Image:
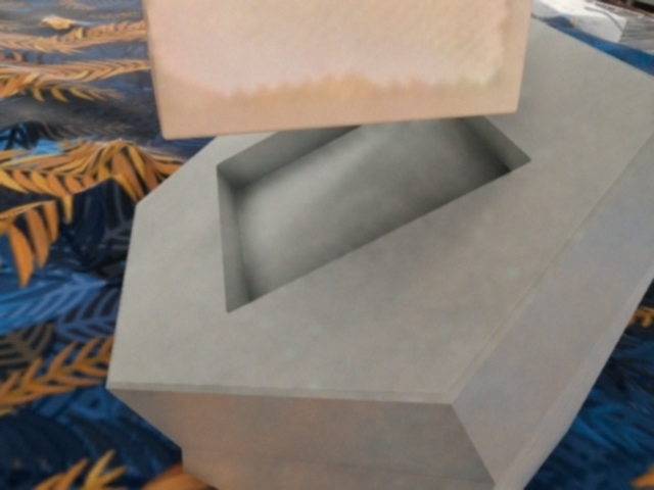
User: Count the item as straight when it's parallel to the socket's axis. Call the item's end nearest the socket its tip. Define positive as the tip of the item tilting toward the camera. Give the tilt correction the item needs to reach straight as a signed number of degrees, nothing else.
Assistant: -11
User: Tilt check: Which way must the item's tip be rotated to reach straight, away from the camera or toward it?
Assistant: The tip must be rotated 11° away from the camera.
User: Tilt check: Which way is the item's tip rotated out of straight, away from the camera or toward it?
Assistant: The tip is rotated 11° toward the camera.
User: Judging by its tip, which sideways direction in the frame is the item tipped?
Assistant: Left
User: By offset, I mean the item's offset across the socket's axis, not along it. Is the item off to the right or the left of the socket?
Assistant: It's off to the right.
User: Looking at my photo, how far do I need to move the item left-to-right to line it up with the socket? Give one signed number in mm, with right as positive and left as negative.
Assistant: -0.8 mm
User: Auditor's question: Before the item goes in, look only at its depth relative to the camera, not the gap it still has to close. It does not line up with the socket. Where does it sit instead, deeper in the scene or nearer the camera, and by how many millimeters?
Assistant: Deeper in the scene, 1.1 mm
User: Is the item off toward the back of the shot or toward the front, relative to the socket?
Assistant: Toward the back
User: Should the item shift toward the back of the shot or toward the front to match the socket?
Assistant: Toward the front
